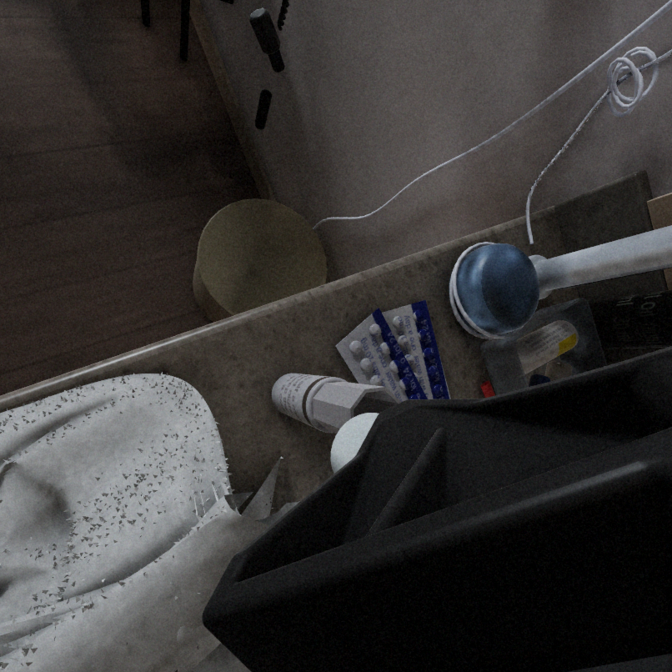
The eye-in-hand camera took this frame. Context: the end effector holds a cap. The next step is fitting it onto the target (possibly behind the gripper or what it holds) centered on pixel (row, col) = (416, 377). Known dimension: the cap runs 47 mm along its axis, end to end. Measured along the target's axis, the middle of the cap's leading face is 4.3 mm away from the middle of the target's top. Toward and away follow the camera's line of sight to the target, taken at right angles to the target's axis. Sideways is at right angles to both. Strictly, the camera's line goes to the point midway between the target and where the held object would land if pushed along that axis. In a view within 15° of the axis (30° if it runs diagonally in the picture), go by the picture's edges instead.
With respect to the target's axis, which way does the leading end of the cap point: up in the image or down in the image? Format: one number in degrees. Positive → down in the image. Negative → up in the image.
-1
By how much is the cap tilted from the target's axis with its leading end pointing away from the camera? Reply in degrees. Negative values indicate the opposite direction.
+1
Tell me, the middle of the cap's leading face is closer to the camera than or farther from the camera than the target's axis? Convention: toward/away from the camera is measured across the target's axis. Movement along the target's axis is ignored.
closer
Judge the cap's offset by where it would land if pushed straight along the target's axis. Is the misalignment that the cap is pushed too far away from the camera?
No
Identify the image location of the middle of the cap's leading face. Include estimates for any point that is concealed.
(365, 451)
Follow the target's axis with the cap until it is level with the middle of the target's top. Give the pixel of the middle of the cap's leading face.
(360, 449)
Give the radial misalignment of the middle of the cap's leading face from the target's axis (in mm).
14.0
